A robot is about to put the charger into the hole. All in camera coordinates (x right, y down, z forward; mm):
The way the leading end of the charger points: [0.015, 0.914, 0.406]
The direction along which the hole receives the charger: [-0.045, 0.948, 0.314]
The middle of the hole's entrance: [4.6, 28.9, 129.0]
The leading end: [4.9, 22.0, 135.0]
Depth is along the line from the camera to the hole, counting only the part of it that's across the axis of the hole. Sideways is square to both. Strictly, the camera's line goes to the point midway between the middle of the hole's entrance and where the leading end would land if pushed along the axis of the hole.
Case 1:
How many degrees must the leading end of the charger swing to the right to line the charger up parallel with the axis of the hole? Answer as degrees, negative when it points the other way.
-3
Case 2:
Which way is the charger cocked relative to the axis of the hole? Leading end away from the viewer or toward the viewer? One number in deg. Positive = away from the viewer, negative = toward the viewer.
6
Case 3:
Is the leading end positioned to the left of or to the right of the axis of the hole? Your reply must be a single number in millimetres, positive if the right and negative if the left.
-0.4
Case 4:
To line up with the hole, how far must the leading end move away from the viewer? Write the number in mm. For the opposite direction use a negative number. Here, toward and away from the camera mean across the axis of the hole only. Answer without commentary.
-7.8
